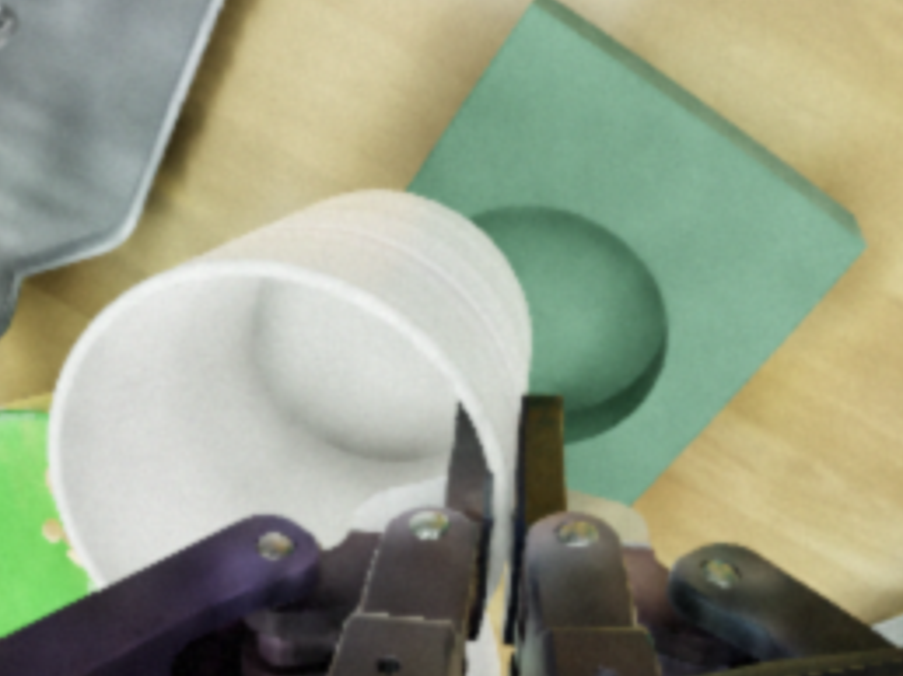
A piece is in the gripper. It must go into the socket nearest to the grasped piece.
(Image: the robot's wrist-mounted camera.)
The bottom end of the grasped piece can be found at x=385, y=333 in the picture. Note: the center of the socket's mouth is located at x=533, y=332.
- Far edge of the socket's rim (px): x=488, y=436
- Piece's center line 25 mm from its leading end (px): x=358, y=371
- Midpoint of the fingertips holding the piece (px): x=500, y=449
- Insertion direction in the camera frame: [0.19, -0.44, 0.88]
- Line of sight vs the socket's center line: 28 degrees
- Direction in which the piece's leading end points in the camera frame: [0.16, -0.28, 0.94]
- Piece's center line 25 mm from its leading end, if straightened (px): x=355, y=390
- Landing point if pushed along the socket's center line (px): x=420, y=268

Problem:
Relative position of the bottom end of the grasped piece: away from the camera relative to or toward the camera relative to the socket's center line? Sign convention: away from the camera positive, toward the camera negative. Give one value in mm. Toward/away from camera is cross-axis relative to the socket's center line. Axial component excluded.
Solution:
-5.4

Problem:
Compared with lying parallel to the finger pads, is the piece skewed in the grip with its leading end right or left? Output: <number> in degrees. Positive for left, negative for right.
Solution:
-6

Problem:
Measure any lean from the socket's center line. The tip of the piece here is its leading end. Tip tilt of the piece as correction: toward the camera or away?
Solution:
As correction, the tip should be tilted 10° toward the camera.

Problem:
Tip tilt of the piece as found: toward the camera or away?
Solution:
As found, the tip is tilted 10° away from the camera.

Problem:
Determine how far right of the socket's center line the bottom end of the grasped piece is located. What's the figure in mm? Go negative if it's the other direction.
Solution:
-32.1

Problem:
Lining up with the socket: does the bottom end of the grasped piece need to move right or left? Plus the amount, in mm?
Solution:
32.1 mm right
